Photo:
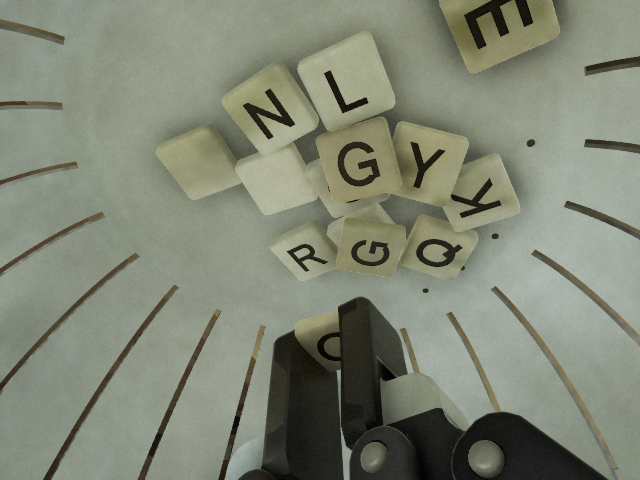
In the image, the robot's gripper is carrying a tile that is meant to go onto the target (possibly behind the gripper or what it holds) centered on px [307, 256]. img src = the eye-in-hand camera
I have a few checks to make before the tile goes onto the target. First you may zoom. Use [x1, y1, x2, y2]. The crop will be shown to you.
[230, 170, 460, 400]
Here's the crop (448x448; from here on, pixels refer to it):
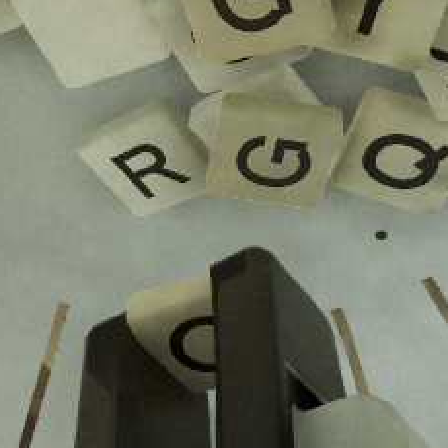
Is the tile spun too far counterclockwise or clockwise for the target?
Clockwise
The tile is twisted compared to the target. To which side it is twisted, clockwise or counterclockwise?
Clockwise
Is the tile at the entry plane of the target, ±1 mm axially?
no
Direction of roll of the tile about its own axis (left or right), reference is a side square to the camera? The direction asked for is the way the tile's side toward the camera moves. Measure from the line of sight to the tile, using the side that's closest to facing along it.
left
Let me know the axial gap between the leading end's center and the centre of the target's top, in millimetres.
28.8 mm
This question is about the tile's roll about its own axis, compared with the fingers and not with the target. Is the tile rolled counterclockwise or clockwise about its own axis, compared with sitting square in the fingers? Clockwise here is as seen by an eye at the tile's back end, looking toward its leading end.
clockwise
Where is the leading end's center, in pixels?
(210, 320)
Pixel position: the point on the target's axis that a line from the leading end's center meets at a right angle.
(124, 306)
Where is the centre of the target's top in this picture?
(150, 169)
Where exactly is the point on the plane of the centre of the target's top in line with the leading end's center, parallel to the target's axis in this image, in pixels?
(223, 181)
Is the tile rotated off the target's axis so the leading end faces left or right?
left
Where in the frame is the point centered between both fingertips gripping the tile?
(211, 323)
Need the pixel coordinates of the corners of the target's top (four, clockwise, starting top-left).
(72, 152), (164, 110), (227, 185), (138, 221)
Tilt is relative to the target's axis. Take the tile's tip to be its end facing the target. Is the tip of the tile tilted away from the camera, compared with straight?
Yes
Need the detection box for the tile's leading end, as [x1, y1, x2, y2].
[123, 257, 292, 376]
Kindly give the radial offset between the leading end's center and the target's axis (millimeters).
12.5 mm
